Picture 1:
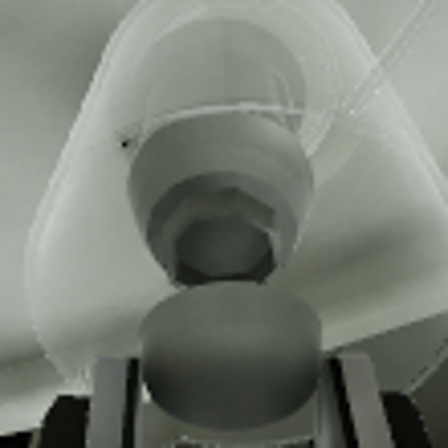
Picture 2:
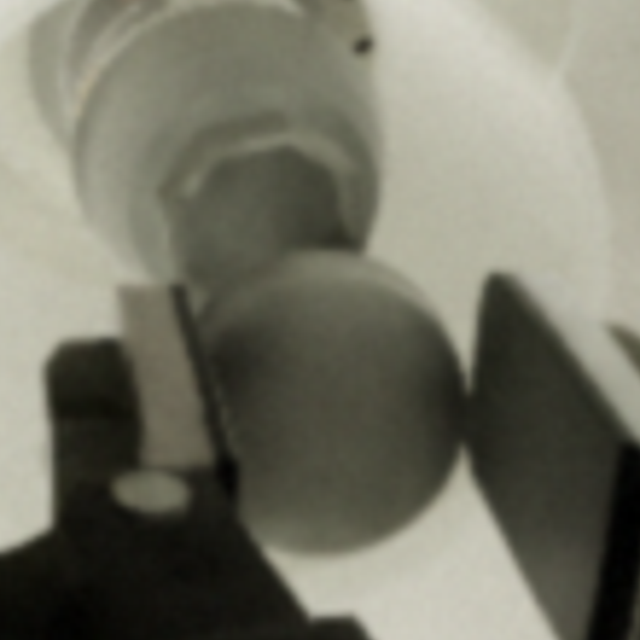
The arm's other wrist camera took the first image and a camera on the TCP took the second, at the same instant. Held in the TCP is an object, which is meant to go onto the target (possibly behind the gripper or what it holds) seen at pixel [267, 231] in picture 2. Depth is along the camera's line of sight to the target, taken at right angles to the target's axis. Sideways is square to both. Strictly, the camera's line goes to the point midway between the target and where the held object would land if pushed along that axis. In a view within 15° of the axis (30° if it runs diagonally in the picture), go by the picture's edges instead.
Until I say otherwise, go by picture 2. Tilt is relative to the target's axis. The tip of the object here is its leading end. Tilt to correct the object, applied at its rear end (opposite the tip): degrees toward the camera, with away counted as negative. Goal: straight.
-9.2°
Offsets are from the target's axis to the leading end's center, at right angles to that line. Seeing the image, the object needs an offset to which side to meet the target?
The right
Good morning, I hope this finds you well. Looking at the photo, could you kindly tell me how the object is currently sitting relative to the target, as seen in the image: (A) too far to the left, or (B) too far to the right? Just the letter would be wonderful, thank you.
A
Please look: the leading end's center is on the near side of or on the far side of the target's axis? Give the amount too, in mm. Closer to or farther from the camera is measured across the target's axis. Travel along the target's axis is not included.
far side, 4.6 mm
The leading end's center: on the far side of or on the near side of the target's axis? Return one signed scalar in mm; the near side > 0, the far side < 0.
-4.6
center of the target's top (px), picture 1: (222, 259)
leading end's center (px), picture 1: (230, 341)
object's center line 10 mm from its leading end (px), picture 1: (232, 391)
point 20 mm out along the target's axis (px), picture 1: (224, 328)
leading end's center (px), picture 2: (313, 397)
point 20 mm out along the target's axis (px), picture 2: (304, 308)
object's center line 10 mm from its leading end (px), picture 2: (335, 431)
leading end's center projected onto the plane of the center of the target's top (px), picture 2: (260, 276)
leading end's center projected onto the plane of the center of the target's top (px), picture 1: (227, 236)
